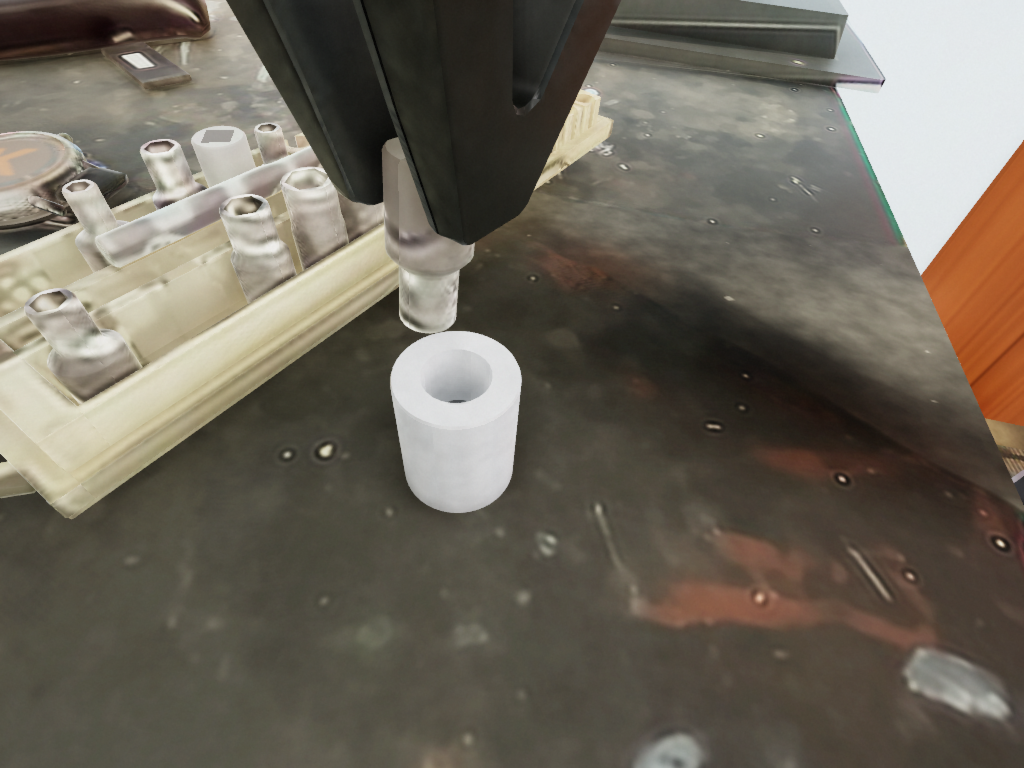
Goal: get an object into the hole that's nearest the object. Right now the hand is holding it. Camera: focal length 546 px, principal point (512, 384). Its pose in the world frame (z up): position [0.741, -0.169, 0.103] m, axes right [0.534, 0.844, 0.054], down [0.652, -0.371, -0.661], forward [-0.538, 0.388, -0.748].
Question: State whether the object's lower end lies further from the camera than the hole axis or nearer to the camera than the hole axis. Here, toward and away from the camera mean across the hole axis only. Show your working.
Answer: Leading end at (427, 317), hole at (456, 375)
Gap along the axis ≈ 18.1 mm
Pushed straight in, it lands at (434, 394)
Its miss has a component of 18.5 px nearer to the camera
Scale that way ≈ 4.21 px/mm
Offset = 18.5 / 4.21 = 4.4 mm
Final answer: Nearer
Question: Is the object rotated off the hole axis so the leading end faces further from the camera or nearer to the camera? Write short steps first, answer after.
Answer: Leading end at (427, 317)
10 mm back along its center line: (429, 258)
If it were straight, that would be at (423, 262)
The difference has a component of 3.9 px further from the camera
At about 4.37 px/mm, that's 3.9 / 4.37 = 0.9 mm
Its top leans asin(0.9 / 10) = 5° that way, so its leading end points nearer to the camera
Final answer: Nearer
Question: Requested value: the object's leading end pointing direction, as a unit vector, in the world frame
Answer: [0.04, -0.12, -0.99]
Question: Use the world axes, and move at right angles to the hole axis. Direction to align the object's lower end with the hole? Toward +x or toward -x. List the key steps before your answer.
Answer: Move to the right ≈ 4.1 mm, along [0.43, 0.90, 0.00]
Move further from the camera ≈ 4.4 mm, along [-0.90, 0.43, 0.00]
x: 4.1 × 0.43 + 4.4 × -0.9 = -2.2 mm
Final answer: -x
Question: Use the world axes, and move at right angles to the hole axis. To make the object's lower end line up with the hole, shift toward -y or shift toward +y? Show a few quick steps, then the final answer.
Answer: Move to the right ≈ 4.1 mm, along [0.43, 0.90, 0.00]
Move further from the camera ≈ 4.4 mm, along [-0.90, 0.43, 0.00]
y: 4.1 × 0.9 + 4.4 × 0.43 = 5.6 mm
Final answer: +y
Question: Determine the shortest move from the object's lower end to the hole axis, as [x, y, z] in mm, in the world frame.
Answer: [-2.2, 5.6, 0.0]
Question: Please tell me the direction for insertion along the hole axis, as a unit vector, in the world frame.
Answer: [0.00, 0.00, -1.00]
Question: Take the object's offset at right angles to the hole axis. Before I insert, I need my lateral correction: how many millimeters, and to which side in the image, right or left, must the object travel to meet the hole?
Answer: 4.1 mm, right
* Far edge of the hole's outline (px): (454, 349)
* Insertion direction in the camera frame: [-0.05, 0.66, 0.75]
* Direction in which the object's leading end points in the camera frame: [-0.13, 0.73, 0.67]
